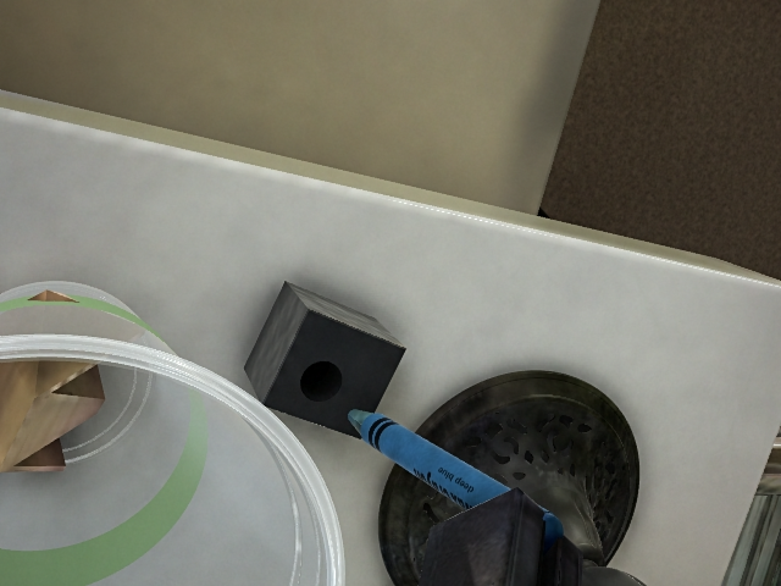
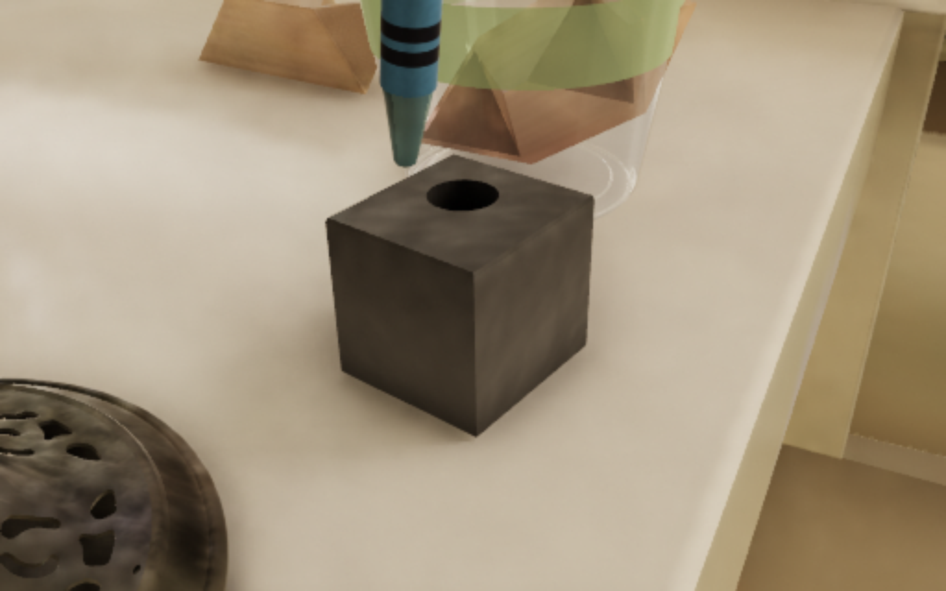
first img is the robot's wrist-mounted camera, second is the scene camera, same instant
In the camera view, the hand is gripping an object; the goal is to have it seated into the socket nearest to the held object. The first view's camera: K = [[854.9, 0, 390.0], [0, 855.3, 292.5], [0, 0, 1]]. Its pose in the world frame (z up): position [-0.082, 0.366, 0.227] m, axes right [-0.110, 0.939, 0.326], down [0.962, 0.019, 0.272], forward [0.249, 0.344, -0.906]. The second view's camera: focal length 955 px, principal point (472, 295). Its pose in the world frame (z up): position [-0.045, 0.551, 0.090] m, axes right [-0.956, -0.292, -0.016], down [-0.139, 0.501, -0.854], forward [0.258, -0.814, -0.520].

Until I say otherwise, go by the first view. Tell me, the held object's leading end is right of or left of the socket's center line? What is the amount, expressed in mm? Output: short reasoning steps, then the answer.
Leading end at (353, 415), socket at (321, 381)
Gap along the axis ≈ 7.5 mm
Pushed straight in, it lands at (345, 403)
Its miss has a component of 23.2 px right
Scale that way ≈ 3.74 px/mm
Offset = 23.2 / 3.74 = 6.2 mm
So: right, 6.2 mm
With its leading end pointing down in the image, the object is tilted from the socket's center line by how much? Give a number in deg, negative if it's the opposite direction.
7
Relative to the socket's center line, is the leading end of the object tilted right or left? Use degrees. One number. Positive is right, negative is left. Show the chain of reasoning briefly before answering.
Leading end at (353, 415)
50 mm back along its center line: (455, 479)
If it were straight, that would be at (424, 514)
The difference has a component of 32.9 px right
At about 4.65 px/mm, that's 32.9 / 4.65 = 7.1 mm
Its rear end leans asin(7.1 / 50) = 8° that way, so its leading end points left
So: -8
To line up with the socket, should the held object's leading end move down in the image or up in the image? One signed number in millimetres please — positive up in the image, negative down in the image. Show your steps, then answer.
Leading end at (353, 415), socket at (321, 381)
Gap along the axis ≈ 7.5 mm
Pushed straight in, it lands at (345, 403)
Its miss has a component of 25.2 px down in the image
Scale that way ≈ 3.55 px/mm
Offset = 25.2 / 3.55 = 7.1 mm
So: 7.1
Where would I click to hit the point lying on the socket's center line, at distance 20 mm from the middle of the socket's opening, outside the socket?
(342, 412)
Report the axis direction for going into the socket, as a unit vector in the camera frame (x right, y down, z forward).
[-0.33, -0.27, 0.91]
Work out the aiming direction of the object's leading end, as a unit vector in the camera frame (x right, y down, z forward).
[-0.45, -0.13, 0.88]
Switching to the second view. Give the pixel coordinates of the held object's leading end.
(405, 162)
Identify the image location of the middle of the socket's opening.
(462, 194)
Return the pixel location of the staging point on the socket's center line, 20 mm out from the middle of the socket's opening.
(459, 66)
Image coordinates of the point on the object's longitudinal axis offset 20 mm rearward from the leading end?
(410, 33)
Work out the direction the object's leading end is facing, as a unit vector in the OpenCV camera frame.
[-0.08, 0.76, 0.65]
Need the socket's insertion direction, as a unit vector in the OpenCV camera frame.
[0.02, 0.85, 0.52]
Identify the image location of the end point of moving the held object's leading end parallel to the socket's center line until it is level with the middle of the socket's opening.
(407, 209)
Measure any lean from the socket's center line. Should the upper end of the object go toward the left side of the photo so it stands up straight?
Yes
